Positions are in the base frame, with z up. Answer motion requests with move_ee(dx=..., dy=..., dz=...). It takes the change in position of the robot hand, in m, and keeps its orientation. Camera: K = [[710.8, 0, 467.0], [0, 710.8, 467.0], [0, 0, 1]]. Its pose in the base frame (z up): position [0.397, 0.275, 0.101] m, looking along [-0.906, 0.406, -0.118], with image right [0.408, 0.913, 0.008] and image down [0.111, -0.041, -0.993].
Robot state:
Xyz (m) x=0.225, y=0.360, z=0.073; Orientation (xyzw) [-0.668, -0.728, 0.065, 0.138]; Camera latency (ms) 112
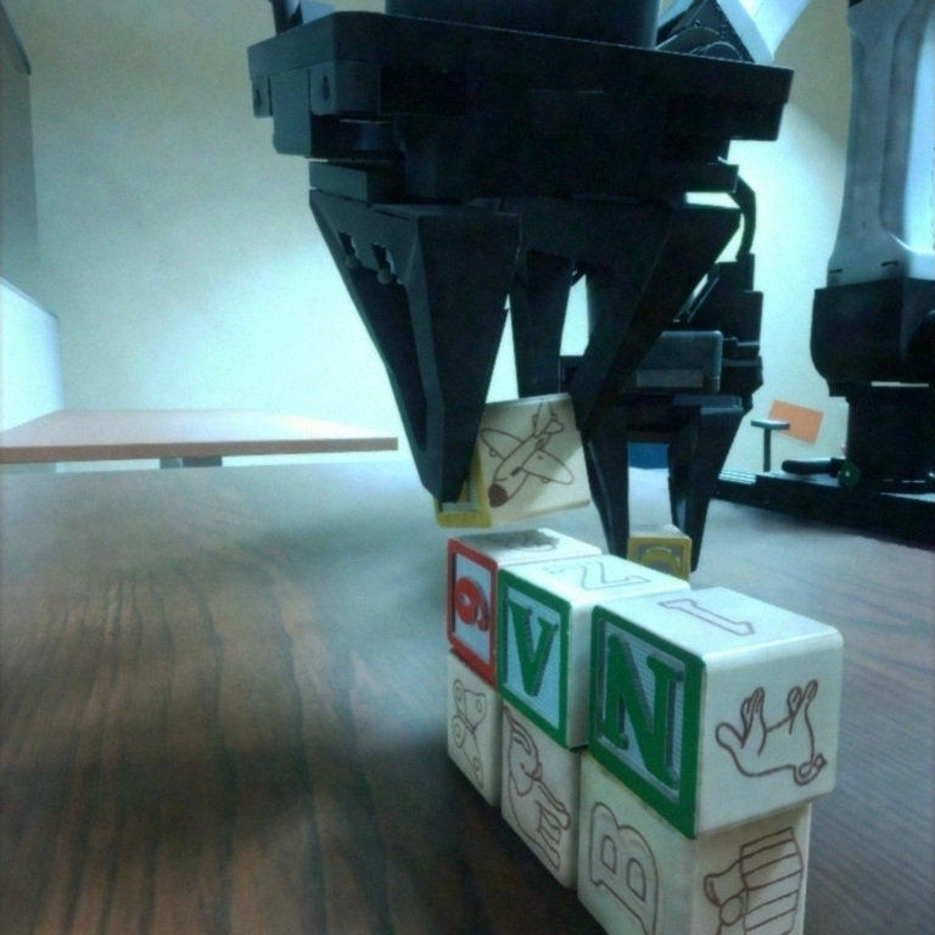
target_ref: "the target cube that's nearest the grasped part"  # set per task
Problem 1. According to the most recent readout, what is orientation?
[-0.668, -0.728, 0.065, 0.138]
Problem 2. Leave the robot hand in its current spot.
move_ee(dx=0.000, dy=0.000, dz=0.000)
